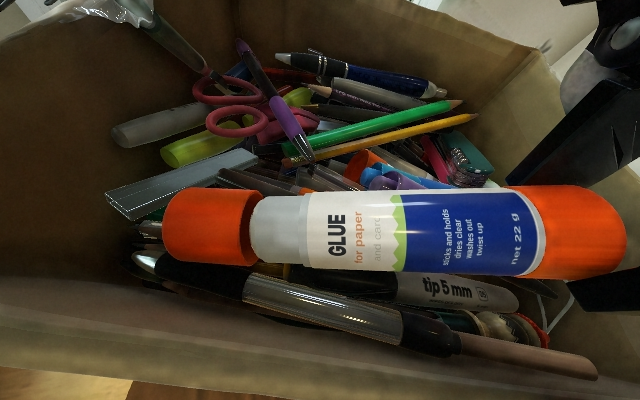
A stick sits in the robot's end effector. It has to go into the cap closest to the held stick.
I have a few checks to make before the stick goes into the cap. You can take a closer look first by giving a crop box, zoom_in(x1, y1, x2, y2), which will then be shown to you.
zoom_in(230, 10, 620, 400)
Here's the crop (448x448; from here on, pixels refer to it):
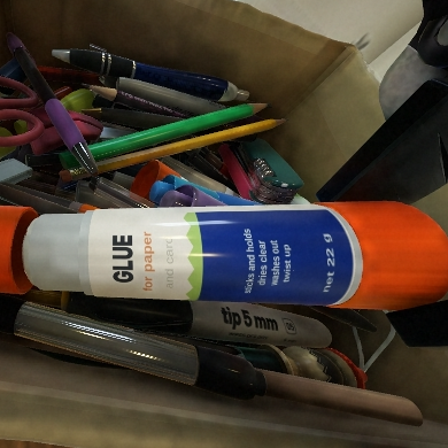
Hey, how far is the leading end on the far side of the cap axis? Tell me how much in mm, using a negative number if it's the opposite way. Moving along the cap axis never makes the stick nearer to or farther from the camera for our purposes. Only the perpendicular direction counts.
+1
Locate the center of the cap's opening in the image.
(29, 249)
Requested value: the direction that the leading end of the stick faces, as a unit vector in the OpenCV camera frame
[-0.98, 0.04, 0.19]
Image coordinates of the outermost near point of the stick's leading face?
(19, 251)
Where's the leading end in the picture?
(38, 251)
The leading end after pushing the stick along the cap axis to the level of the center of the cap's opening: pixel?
(31, 251)
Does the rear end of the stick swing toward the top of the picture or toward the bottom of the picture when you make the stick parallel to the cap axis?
down
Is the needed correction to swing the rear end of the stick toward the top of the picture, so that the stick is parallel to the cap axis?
no
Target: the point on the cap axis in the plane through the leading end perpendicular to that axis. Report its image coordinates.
(36, 249)
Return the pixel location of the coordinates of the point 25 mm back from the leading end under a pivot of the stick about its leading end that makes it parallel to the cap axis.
(114, 254)
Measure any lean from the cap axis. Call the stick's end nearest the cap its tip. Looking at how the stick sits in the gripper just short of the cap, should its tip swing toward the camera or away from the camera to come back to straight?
Its tip should swing 7° toward the camera.
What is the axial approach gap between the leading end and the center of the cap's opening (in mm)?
2
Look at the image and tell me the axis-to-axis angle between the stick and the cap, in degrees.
8
